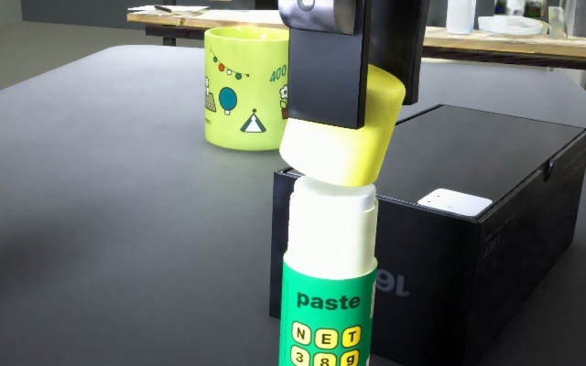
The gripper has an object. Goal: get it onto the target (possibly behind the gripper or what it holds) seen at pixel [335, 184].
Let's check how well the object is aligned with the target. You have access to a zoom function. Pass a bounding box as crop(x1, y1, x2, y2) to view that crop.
crop(220, 80, 390, 250)
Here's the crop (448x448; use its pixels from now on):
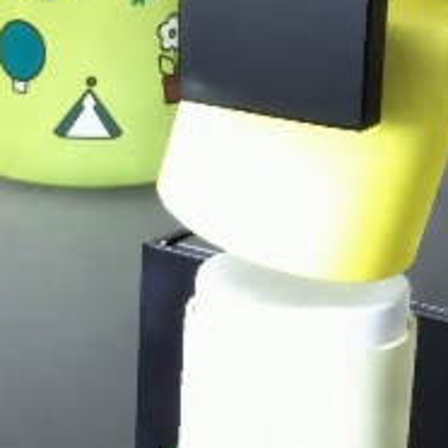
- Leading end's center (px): (286,217)
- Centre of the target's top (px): (303,274)
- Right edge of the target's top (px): (412,281)
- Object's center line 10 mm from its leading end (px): (310,139)
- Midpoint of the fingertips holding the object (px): (351,86)
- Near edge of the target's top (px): (302,311)
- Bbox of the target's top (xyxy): [196, 241, 412, 311]
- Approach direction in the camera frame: [-0.04, 0.95, 0.32]
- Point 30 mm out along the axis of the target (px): (320,18)
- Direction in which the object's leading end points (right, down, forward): [-0.25, 0.87, 0.41]
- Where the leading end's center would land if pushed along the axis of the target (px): (283,269)
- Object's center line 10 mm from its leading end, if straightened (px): (291,133)

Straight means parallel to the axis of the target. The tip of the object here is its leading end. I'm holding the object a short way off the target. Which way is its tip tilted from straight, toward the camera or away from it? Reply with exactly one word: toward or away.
away

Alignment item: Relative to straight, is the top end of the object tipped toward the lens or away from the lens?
The top end is tipped 6° toward the lens.

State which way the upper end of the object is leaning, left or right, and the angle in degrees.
Right, 13 degrees

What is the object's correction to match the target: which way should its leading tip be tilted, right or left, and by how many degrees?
Right, 13 degrees
